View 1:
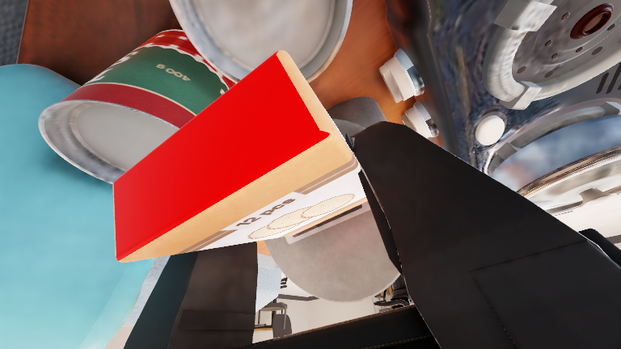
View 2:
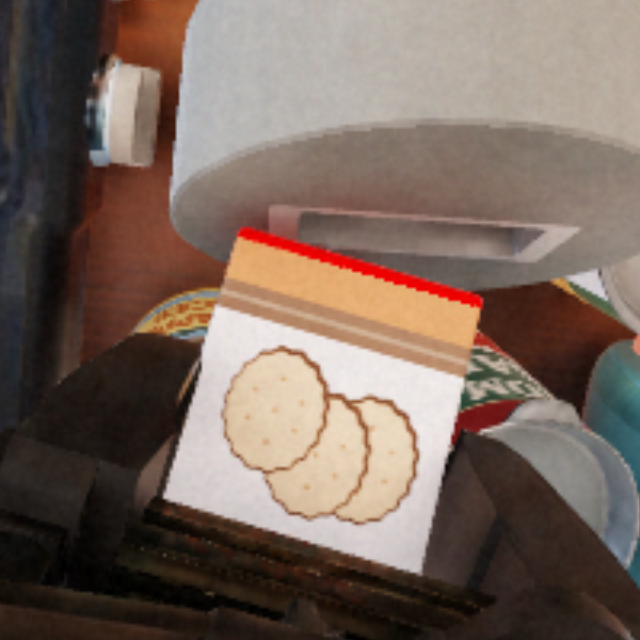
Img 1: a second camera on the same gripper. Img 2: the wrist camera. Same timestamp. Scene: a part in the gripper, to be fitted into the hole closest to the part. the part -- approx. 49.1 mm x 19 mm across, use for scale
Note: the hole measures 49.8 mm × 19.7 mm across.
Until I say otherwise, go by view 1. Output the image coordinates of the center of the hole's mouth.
(316,208)
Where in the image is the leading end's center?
(325,199)
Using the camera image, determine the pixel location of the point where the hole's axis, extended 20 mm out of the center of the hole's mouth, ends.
(294,213)
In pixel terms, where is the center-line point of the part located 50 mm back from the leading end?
(264,183)
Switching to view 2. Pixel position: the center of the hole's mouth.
(415,236)
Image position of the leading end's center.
(358,269)
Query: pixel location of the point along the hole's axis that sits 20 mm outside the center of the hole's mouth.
(416,333)
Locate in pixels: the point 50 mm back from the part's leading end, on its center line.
(289,522)
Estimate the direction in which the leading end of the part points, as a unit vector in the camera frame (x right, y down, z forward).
[0.28, -0.94, 0.21]
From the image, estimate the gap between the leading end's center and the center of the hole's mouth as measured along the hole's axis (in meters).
0.0076 m
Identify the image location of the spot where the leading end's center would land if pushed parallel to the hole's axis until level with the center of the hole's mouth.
(358,233)
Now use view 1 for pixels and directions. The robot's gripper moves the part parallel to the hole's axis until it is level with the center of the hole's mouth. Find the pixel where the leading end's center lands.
(332,198)
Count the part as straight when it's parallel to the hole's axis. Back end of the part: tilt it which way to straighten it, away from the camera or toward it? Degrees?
Away from the camera, 12°
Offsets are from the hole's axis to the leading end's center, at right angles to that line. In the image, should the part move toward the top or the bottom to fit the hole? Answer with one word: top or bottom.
bottom
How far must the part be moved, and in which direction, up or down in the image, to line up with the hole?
3.3 mm down
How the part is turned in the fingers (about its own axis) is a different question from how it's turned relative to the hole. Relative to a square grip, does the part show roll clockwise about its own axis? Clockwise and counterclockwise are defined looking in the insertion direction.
no
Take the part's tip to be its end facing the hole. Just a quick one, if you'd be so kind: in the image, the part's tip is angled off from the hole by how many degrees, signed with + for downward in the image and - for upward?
+8°
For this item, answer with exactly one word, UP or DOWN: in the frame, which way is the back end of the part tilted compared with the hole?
UP
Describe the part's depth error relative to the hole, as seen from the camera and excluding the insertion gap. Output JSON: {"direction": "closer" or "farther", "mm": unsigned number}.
{"direction": "closer", "mm": 11.2}
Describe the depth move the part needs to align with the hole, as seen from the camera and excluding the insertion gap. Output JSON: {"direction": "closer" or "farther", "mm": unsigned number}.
{"direction": "farther", "mm": 11.2}
